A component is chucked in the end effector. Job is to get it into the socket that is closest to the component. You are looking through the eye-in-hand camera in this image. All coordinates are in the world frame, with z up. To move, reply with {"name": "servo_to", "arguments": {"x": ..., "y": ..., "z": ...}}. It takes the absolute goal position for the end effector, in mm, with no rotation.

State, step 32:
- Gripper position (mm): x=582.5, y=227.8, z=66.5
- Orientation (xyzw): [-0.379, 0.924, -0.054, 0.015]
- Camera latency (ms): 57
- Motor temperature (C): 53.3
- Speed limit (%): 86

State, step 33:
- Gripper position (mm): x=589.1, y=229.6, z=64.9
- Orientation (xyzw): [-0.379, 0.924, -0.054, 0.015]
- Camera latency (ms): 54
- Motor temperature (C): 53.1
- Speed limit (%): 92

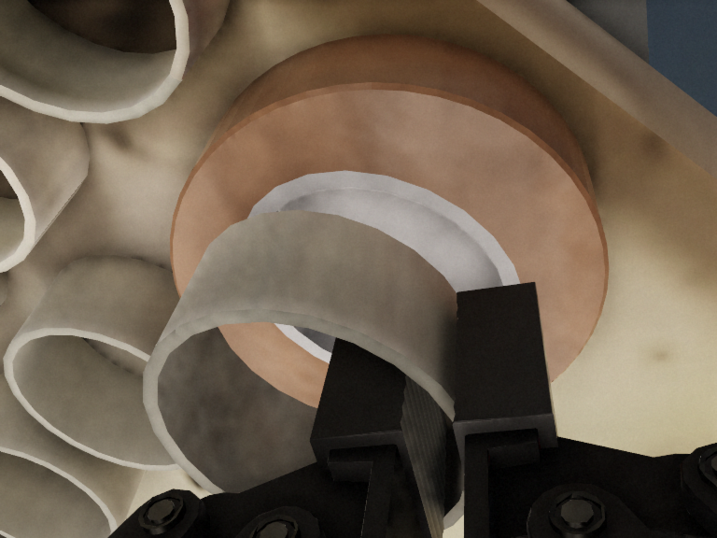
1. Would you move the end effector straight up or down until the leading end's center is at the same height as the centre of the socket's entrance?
{"name": "servo_to", "arguments": {"x": 589.1, "y": 229.6, "z": 51.1}}
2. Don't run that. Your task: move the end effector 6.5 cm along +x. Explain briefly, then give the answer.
Now at x=589.1, y=229.6, z=64.9
Move by x=65.0, y=0.0, z=0.0
x: 589.1 + 65.0 = 654.1
y: 229.6 + 0.0 = 229.6
z: 64.9 + 0.0 = 64.9
Final answer: {"name": "servo_to", "arguments": {"x": 654.1, "y": 229.6, "z": 64.9}}
